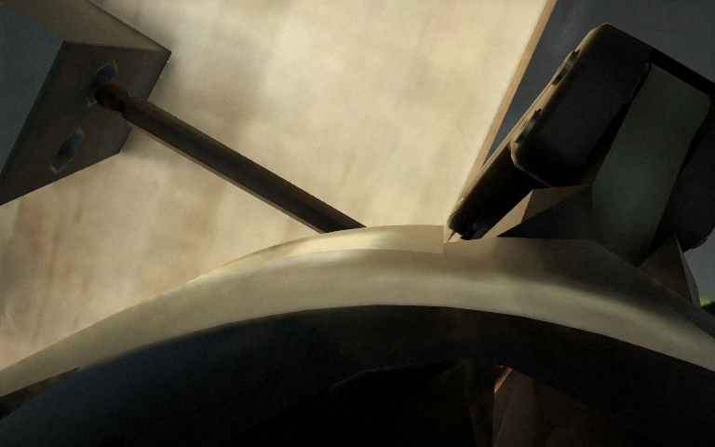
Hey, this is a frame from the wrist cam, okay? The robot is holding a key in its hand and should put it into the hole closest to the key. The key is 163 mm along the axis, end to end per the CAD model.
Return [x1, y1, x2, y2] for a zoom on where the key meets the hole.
[70, 20, 230, 180]
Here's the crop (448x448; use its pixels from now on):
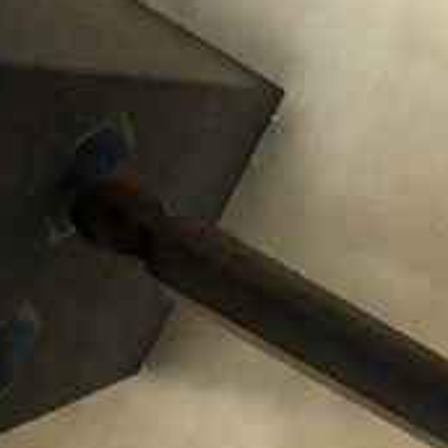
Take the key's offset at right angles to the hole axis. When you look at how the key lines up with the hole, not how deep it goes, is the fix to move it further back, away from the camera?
Yes
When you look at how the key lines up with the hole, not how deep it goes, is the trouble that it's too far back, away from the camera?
No
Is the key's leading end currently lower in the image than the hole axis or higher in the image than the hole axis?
Lower
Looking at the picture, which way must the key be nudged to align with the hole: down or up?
Up
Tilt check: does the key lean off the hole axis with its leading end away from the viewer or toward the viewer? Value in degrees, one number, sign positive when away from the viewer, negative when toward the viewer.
+3.8
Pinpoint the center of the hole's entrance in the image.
[89, 176]
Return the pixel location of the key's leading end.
[86, 202]
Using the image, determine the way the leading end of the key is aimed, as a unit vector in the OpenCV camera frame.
[-0.85, -0.50, -0.15]
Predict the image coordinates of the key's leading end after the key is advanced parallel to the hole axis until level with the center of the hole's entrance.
[68, 192]
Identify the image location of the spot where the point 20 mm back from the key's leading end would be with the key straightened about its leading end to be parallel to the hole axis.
[265, 306]
